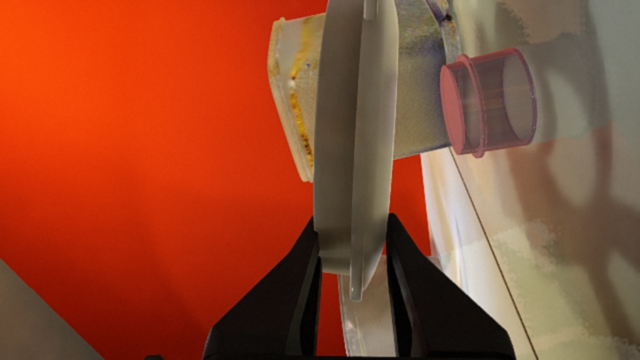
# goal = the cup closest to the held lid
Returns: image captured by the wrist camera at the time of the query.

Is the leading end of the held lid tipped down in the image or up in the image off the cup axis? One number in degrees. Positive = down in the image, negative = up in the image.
14
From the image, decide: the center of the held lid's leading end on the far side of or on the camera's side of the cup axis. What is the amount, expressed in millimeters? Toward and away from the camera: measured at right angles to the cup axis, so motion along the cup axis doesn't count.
Can't tell exactly from this view: probably between 9.0 mm to the camera's side and 1.0 mm to the far side. A closer look or another angle would help.
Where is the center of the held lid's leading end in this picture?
[389, 135]
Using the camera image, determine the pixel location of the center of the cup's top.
[450, 110]
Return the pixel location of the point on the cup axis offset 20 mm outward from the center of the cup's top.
[405, 119]
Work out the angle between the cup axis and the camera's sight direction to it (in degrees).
80
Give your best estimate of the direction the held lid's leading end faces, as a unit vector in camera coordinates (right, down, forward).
[0.99, 0.06, -0.12]
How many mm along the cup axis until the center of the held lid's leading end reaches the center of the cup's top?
28.1 mm
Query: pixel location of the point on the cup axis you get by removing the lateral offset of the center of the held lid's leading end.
[387, 123]
